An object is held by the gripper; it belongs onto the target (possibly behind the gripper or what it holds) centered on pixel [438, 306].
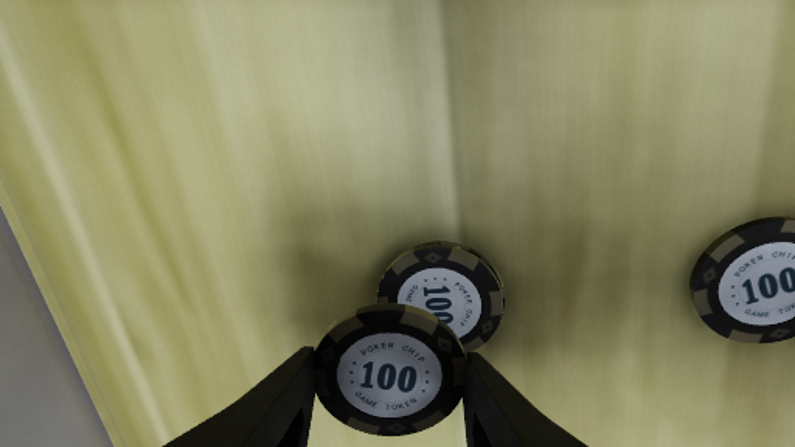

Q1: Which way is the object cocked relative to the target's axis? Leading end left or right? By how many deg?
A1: 7° left
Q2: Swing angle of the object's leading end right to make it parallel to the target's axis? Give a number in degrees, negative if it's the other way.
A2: 7
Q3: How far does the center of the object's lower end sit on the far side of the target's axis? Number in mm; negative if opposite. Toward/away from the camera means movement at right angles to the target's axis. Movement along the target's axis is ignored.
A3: 4.0
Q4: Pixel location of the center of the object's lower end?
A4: (389, 368)
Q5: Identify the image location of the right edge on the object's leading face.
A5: (465, 376)
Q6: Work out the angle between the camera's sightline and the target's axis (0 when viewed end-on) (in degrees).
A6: 31
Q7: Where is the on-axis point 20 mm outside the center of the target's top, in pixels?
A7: (435, 344)
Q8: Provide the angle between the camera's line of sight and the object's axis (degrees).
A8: 40
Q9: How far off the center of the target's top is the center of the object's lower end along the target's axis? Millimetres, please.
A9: 28.4 mm
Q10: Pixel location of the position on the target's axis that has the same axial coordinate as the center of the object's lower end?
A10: (433, 364)
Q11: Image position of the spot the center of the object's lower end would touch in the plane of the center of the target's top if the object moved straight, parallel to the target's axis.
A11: (403, 310)
